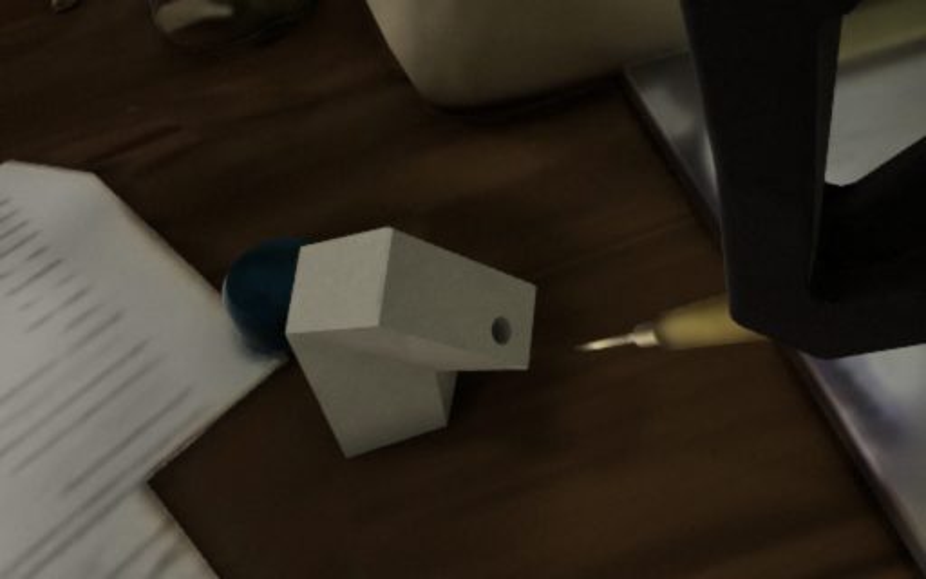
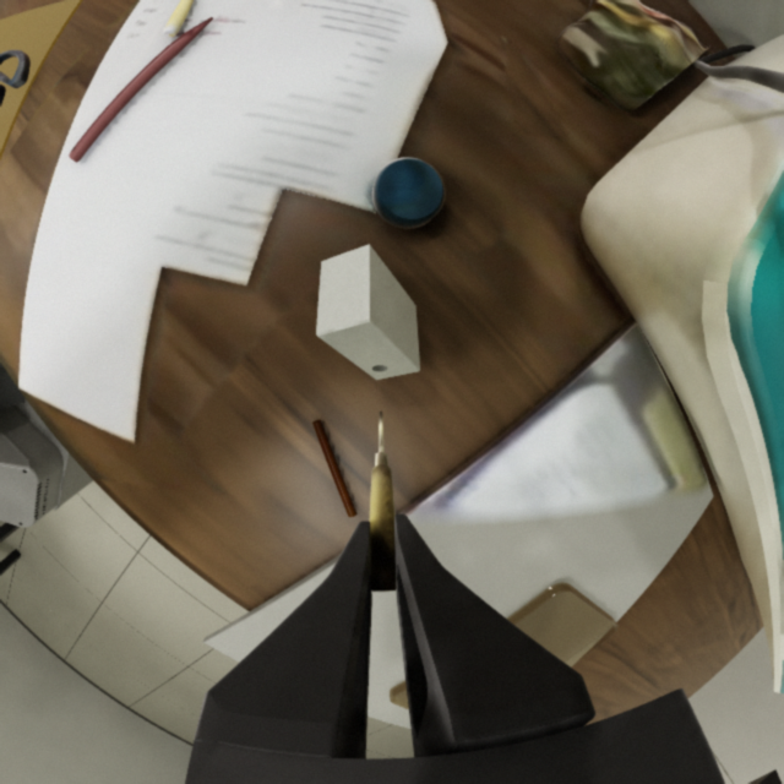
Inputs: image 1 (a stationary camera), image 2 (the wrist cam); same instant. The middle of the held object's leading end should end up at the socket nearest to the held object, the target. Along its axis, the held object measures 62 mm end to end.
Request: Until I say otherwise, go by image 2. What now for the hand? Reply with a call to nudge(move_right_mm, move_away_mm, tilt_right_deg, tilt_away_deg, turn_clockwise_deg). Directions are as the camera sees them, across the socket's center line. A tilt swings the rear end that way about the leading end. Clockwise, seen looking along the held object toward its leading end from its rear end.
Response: nudge(0.0, -6.9, 0, 11, 0)
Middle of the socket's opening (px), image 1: [501, 330]
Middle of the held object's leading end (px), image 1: [573, 349]
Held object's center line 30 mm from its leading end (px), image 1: [706, 322]
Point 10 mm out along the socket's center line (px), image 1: [541, 328]
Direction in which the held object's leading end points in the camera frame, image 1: [-0.57, 0.20, 0.79]
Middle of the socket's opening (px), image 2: [379, 368]
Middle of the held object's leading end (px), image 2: [380, 410]
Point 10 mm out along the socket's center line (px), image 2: [380, 395]
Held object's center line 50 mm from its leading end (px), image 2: [383, 554]
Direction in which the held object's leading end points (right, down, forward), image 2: [-0.03, -0.85, 0.52]
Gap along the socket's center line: 13.2 mm
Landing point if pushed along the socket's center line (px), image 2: [380, 376]
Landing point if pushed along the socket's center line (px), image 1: [520, 351]

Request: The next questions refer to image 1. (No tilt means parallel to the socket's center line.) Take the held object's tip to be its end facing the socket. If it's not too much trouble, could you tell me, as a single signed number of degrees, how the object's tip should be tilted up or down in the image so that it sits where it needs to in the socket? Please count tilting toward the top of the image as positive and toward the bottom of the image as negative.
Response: +7°

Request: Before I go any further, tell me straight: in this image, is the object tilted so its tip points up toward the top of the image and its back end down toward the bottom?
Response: No
